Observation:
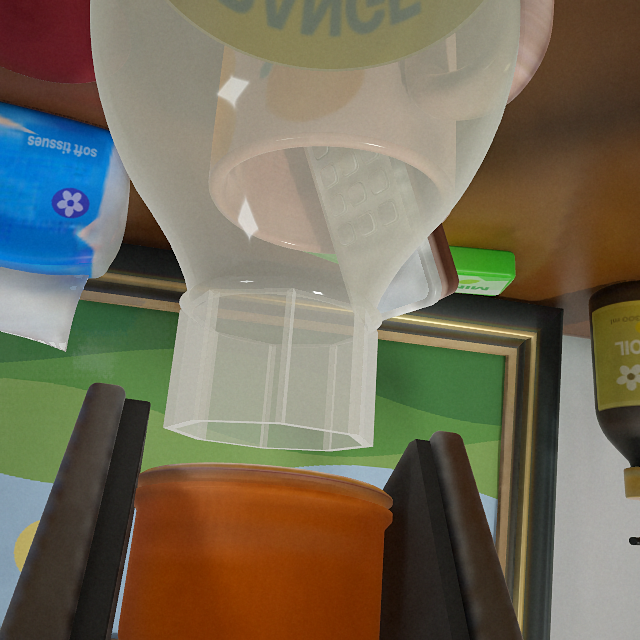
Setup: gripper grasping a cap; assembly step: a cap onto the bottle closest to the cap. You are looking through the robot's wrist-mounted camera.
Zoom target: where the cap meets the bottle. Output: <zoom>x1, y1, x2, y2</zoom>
<zoom>40, 260, 420, 640</zoom>
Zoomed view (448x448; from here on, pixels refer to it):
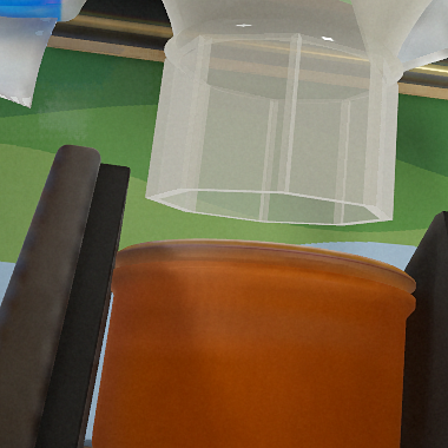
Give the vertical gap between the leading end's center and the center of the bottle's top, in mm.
6.7 mm
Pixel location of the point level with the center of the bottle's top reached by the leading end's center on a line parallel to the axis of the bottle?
[270, 210]
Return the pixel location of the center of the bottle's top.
[271, 210]
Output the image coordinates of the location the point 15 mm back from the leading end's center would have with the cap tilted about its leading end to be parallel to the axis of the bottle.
[251, 414]
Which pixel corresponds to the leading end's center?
[265, 270]
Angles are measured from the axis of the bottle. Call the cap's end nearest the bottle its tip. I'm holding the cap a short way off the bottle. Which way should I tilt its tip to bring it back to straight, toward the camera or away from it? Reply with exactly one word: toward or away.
toward
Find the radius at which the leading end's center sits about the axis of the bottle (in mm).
0.5 mm
